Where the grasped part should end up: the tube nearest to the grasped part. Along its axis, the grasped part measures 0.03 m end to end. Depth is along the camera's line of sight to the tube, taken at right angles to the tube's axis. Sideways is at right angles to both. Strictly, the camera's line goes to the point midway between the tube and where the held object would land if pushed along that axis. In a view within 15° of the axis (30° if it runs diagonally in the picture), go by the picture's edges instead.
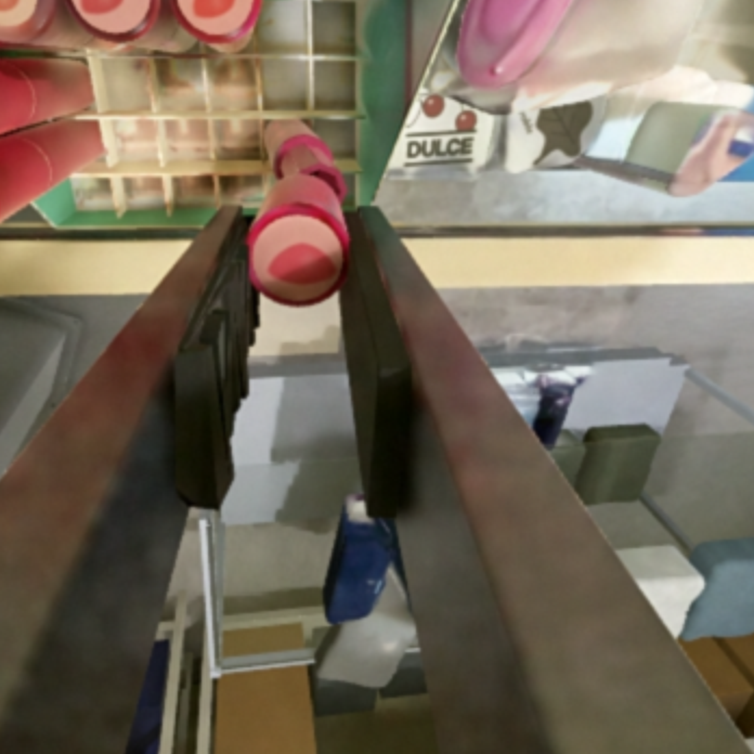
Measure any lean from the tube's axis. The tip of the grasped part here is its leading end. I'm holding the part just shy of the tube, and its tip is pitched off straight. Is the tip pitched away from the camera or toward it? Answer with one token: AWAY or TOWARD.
AWAY
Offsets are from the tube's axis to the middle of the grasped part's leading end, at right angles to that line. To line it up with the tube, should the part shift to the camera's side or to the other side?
the camera's side
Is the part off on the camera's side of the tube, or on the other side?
the other side
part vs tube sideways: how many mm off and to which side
5.7 mm, left
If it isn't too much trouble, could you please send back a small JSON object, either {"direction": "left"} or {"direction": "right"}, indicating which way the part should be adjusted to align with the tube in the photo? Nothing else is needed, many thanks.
{"direction": "right"}
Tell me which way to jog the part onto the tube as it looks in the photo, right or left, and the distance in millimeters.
Right, 5.7 millimeters
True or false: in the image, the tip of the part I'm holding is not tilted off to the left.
True
